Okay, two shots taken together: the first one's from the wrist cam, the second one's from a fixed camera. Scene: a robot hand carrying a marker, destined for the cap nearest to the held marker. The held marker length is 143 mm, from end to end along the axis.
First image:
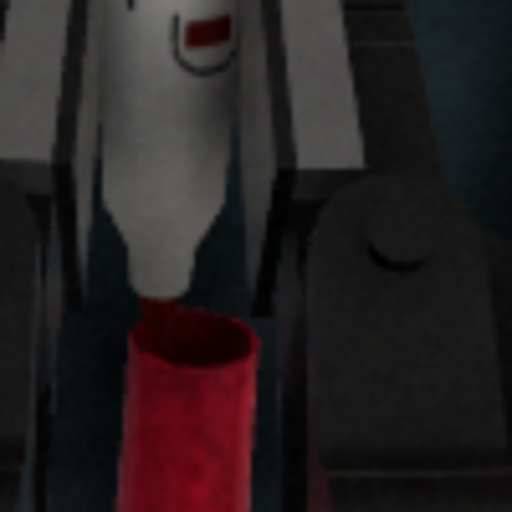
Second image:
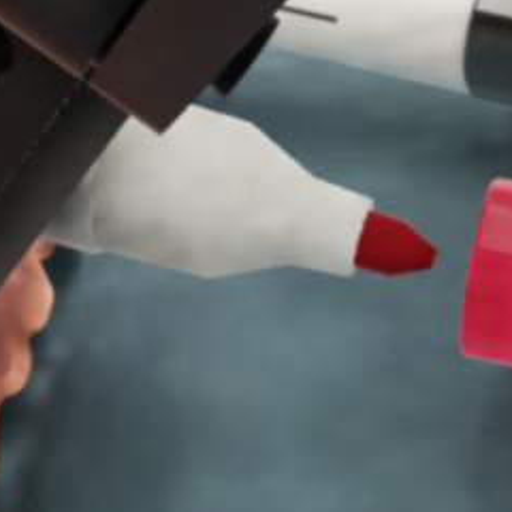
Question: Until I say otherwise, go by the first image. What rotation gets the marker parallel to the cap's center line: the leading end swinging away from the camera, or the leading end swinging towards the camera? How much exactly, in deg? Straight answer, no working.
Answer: towards, 7 degrees
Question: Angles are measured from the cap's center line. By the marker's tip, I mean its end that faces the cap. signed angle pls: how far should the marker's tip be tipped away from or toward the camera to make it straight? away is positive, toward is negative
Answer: -7°
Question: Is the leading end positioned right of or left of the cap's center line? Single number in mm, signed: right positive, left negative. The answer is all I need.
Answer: -4.1
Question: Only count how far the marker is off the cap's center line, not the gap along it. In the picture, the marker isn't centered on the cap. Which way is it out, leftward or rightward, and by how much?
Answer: Leftward, 4.1 mm
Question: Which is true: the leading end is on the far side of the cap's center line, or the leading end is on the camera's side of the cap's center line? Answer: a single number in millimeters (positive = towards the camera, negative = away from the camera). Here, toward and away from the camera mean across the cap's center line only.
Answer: 3.2
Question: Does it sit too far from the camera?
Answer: No.
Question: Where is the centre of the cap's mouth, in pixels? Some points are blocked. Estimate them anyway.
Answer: (193, 337)
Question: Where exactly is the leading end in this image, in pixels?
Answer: (158, 326)
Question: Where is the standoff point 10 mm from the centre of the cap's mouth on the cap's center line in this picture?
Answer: (198, 260)
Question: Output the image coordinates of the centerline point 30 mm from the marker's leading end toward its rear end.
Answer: (167, 83)
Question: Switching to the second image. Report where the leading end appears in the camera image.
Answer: (434, 259)
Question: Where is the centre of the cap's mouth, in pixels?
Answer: (478, 266)
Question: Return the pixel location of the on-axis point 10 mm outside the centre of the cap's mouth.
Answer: (360, 244)
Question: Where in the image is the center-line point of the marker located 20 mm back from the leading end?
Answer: (193, 190)
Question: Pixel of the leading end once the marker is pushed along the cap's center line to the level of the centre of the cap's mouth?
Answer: (471, 266)
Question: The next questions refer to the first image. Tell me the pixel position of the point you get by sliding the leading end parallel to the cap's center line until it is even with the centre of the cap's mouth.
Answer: (156, 349)
